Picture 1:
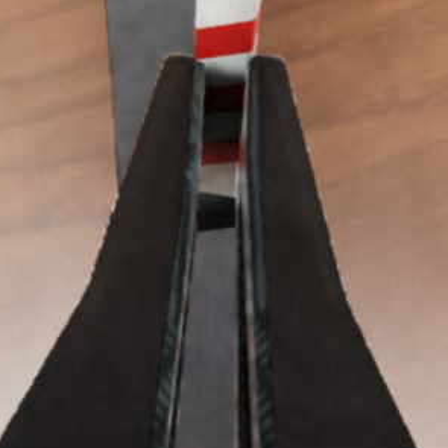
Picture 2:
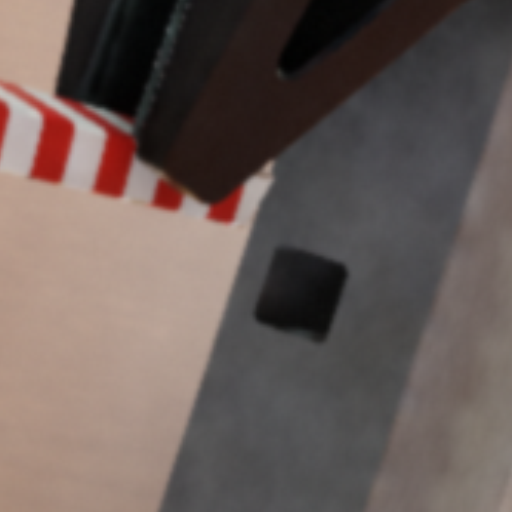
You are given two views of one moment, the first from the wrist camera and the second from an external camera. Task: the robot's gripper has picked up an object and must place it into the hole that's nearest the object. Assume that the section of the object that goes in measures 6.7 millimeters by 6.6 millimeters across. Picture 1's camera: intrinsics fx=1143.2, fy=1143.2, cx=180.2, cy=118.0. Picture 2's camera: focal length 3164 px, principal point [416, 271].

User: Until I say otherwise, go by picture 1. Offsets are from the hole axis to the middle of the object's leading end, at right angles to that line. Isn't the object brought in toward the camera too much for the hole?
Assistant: Yes
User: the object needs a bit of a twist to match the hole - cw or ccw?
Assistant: ccw
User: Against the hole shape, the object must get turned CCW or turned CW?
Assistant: CCW
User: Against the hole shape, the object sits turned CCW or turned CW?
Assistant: CW
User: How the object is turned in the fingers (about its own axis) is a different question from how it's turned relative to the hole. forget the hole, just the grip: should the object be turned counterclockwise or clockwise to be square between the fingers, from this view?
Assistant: counterclockwise
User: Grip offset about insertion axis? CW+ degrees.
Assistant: +8°
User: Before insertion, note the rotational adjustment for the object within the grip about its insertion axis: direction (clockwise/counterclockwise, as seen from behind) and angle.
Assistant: Counterclockwise, 8°
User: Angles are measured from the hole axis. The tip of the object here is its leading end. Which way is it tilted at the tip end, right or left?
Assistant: left
